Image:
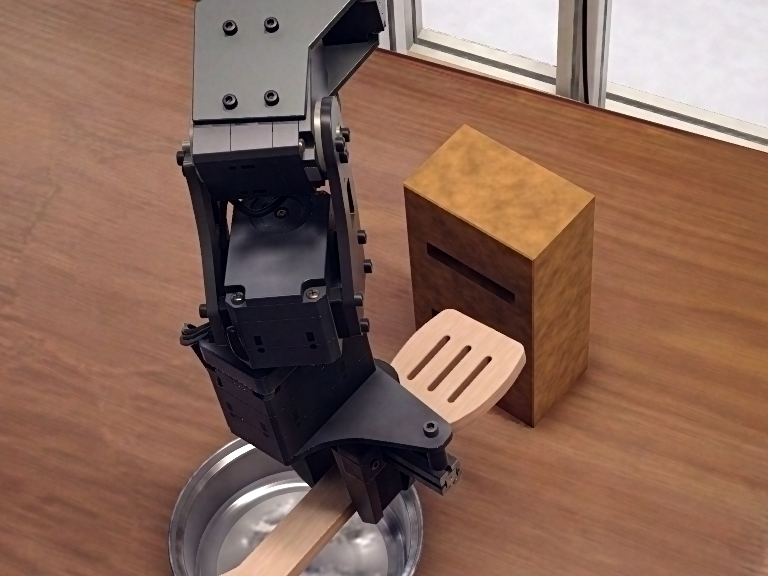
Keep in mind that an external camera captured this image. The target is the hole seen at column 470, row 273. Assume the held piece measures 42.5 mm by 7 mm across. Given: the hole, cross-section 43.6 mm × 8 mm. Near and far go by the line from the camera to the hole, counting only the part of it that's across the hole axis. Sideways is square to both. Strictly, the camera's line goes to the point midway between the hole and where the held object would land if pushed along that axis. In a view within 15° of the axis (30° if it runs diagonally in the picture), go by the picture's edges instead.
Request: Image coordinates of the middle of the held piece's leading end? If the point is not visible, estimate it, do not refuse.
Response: (488, 331)
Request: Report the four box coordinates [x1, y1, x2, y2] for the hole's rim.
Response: [426, 241, 514, 306]
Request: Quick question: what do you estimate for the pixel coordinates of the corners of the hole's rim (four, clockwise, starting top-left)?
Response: (426, 241), (514, 294), (514, 306), (427, 254)
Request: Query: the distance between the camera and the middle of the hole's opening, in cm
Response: 69.9 cm
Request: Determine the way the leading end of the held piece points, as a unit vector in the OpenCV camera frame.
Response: [0.63, -0.65, 0.42]
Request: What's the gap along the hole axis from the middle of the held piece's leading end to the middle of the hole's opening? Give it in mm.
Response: 24.3 mm
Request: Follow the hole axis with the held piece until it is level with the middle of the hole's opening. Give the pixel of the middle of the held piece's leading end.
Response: (528, 290)
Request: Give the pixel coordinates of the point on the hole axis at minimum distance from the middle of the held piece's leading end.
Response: (431, 313)
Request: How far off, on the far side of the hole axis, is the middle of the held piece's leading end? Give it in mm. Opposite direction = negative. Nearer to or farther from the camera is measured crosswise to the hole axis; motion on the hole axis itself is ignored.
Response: -22.7
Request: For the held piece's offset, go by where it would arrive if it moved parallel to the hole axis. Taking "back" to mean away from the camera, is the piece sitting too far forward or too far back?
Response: too far forward
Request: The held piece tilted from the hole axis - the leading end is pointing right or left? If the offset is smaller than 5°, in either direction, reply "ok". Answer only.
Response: ok
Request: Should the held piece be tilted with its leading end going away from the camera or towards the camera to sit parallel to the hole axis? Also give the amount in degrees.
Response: 1° away
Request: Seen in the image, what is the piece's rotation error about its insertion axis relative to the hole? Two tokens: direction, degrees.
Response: anticlockwise 7
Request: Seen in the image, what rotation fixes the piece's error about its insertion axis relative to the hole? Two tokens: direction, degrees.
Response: clockwise 7
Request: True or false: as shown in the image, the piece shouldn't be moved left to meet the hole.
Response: False
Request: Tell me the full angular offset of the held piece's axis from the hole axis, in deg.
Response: 2
